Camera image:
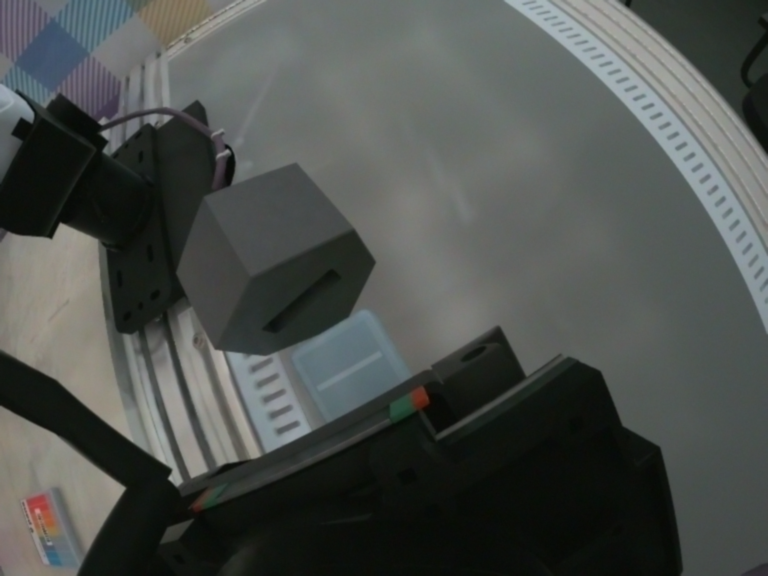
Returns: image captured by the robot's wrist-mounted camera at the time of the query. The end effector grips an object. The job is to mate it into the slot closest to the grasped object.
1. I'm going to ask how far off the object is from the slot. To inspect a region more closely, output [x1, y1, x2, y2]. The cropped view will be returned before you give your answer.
[240, 230, 470, 460]
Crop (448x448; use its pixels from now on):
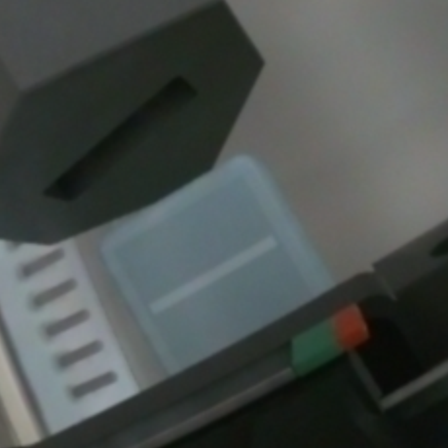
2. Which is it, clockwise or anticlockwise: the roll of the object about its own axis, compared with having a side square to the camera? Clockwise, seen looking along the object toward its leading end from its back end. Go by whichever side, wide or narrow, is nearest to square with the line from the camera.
anticlockwise
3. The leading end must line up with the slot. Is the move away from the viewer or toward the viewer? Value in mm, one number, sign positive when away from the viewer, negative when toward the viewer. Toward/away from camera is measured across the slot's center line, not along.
0.2
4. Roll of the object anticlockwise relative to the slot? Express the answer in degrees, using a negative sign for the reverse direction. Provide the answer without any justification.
-1
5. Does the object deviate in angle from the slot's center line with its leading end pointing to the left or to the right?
right
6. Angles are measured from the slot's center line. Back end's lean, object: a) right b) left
b
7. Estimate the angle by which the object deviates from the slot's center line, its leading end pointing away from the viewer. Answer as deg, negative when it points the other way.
-8
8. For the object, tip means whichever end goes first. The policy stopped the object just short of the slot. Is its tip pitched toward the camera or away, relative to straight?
Its tip is pitched toward the camera.
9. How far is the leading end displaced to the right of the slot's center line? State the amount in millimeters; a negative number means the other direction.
2.4
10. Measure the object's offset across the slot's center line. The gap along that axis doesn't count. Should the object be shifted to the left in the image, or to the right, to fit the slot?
It should be shifted to the left.
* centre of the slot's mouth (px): (120, 142)
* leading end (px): (174, 196)
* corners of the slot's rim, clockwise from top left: (39, 194), (178, 73), (199, 92), (71, 202)
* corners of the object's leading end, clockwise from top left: (91, 239), (245, 148), (254, 155), (113, 238)
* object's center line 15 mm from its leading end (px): (210, 260)
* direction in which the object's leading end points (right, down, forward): [-0.50, -0.85, 0.18]
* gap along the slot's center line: 17.0 mm
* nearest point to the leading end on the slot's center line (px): (165, 204)
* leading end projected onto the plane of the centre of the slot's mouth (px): (129, 135)
